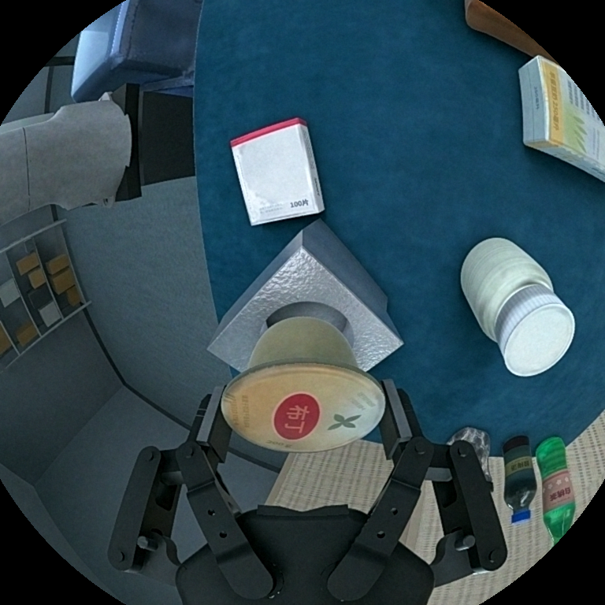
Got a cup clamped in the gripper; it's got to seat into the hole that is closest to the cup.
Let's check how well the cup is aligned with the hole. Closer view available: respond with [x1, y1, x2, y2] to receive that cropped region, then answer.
[150, 210, 390, 450]
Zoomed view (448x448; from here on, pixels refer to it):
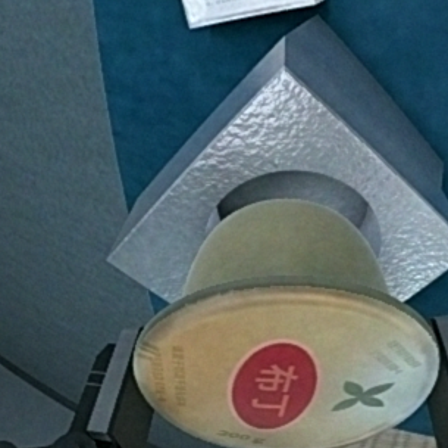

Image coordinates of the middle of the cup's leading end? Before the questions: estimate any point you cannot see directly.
[285, 264]

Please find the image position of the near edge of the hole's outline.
[293, 170]

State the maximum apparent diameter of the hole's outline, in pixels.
176 px

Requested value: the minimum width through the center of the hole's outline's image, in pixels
140 px

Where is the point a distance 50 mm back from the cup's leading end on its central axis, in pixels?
[287, 393]

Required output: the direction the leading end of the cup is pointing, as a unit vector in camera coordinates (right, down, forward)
[-0.01, -0.50, 0.87]

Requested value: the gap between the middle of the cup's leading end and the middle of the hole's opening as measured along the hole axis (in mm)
11.5 mm

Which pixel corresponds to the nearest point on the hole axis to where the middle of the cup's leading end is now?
[293, 270]

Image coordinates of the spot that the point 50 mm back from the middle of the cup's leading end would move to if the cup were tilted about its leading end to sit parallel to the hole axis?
[284, 390]

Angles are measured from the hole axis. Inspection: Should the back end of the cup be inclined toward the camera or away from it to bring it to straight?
The back end should be inclined 2° toward the camera.

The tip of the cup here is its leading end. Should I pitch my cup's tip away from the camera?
Yes.

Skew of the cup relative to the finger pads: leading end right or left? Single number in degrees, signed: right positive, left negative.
-1

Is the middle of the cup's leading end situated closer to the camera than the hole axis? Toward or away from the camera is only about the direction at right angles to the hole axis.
yes

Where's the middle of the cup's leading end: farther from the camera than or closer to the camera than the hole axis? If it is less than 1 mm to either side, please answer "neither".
closer
